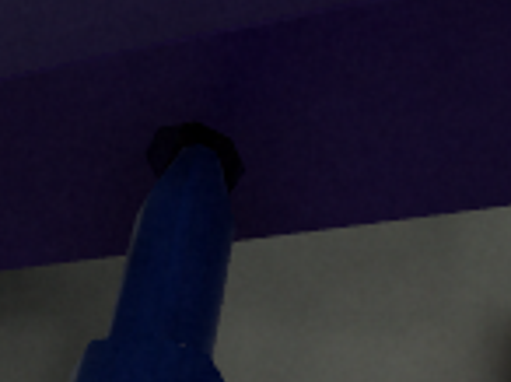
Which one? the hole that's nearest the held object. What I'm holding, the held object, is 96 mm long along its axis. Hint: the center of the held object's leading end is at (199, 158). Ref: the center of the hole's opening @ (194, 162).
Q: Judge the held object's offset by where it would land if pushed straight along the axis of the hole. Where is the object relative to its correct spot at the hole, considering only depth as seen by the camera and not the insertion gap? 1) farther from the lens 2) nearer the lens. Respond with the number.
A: 2
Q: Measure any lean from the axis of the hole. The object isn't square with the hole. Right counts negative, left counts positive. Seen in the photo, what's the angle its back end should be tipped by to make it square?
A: 5.4°
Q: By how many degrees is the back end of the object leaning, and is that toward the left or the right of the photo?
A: 5.4°, toward the right.
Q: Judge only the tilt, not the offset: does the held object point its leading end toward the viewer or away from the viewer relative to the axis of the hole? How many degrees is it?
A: Toward, 1.5°
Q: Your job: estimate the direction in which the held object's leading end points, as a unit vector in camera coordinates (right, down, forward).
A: [0.21, -0.71, 0.67]
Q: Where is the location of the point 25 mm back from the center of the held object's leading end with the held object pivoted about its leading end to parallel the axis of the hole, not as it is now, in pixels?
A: (134, 336)
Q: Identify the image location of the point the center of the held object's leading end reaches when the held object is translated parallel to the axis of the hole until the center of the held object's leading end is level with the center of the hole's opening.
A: (208, 132)
